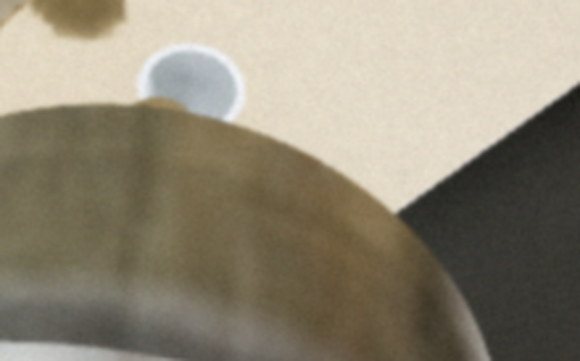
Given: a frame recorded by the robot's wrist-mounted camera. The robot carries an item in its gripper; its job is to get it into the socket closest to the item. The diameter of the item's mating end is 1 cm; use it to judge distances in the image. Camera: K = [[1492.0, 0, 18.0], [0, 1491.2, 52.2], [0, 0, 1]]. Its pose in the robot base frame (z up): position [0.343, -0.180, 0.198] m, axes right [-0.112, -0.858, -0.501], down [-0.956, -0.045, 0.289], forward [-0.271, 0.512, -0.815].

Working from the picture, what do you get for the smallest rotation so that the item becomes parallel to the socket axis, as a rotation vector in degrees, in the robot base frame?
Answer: [-4, -8, -4]
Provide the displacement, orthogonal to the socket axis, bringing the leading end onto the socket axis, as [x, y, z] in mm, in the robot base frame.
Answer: [-0.8, -2.5, -1.0]
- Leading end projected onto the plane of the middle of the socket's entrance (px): [168, 85]
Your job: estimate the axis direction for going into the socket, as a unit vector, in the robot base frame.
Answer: [0.25, 0.29, -0.92]
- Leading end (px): [158, 136]
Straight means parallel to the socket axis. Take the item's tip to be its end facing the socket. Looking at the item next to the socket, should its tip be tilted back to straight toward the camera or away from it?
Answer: Its tip should be tilted back toward the camera.
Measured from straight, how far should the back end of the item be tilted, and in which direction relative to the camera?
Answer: 9.6°, away from the camera
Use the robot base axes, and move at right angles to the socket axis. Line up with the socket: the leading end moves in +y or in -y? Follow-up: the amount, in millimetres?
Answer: -y, 2 mm
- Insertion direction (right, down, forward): [0.19, -0.52, 0.83]
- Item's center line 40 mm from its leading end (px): [132, 327]
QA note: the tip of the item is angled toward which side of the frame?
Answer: Left
